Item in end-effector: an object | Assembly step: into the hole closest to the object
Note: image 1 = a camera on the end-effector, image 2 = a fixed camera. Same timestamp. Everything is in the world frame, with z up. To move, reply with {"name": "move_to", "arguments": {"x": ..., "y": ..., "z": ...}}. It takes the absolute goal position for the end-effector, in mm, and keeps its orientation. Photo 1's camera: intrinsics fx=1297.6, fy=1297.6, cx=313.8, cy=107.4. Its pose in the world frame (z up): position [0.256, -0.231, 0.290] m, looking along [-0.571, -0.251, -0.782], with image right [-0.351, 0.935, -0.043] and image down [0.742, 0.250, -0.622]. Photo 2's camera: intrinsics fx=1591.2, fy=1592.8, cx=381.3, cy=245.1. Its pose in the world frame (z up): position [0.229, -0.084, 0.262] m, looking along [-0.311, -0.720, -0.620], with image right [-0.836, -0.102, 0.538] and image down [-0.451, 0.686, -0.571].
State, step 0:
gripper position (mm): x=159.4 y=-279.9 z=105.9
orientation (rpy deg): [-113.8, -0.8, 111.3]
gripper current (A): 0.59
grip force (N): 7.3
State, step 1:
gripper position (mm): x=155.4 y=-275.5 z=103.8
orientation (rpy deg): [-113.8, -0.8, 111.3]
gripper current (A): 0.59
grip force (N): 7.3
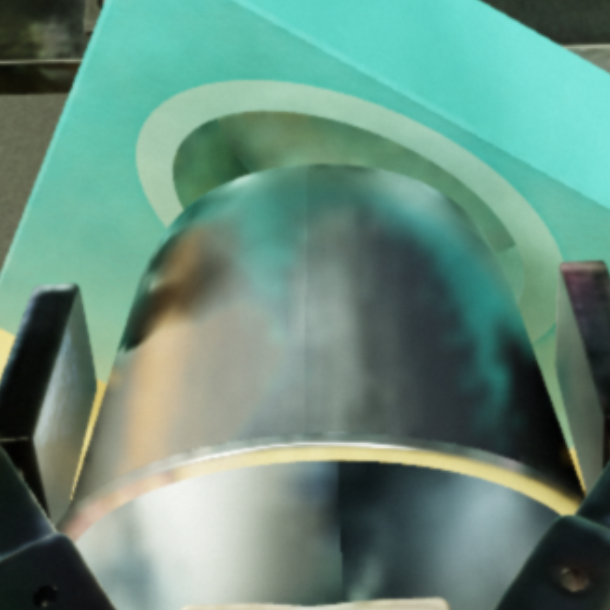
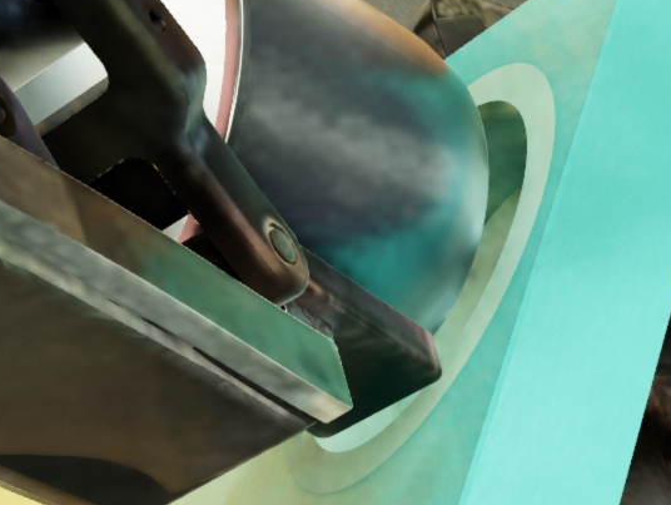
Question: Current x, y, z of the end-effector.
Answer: x=155.4 y=-275.5 z=103.8

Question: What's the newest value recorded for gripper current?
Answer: 0.59 A

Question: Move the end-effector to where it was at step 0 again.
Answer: {"name": "move_to", "arguments": {"x": 159.4, "y": -279.9, "z": 105.9}}

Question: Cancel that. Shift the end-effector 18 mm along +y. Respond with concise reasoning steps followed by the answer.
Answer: Now at x=155.4 y=-275.5 z=103.8
Move by x=0.0 y=18.0 z=0.0
x: 155.4 + 0.0 = 155.4
y: -275.5 + 18.0 = -257.5
z: 103.8 + 0.0 = 103.8
Final answer: {"name": "move_to", "arguments": {"x": 155.4, "y": -257.5, "z": 103.8}}
